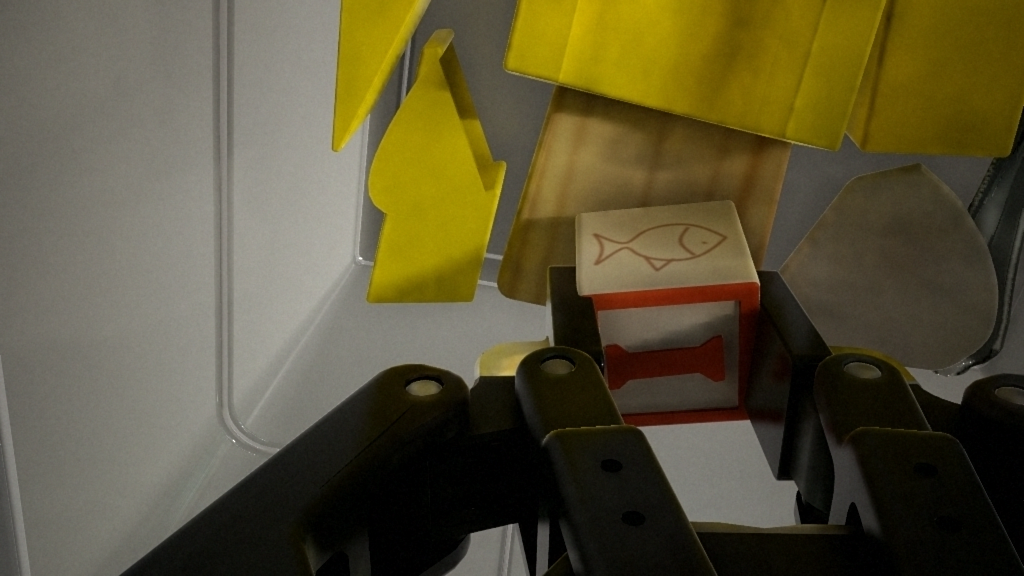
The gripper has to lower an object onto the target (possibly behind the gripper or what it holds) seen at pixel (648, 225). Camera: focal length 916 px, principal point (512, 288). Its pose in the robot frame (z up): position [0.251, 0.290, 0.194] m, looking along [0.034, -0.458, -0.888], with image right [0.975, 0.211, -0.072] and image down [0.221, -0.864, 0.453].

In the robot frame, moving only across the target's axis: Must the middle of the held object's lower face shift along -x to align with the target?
Yes

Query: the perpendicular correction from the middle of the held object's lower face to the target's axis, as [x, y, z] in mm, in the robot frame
[-1.8, 3.6, 0.0]

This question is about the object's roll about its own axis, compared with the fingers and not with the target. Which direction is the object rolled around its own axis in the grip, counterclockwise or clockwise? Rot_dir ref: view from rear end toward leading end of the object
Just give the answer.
Counterclockwise

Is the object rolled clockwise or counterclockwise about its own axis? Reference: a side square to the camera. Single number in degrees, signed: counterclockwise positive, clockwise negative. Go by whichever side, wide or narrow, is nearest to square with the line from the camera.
-4

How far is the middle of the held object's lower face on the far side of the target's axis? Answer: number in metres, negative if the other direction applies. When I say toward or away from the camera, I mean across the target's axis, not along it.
0.0041

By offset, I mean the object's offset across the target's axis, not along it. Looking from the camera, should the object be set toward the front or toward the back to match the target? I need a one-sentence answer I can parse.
It should be set toward the front.

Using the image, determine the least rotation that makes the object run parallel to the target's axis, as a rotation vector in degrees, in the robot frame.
[-5, -2, 0]

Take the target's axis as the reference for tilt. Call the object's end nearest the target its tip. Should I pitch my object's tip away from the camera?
Yes.

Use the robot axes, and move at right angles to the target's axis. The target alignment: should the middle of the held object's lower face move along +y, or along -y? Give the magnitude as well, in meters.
0.0036 m +y

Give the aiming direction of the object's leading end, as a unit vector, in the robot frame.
[-0.03, 0.08, -1.00]
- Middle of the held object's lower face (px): (656, 270)
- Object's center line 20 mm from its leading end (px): (664, 326)
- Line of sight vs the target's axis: 23 degrees
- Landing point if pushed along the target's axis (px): (651, 242)
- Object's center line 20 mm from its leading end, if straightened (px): (663, 318)
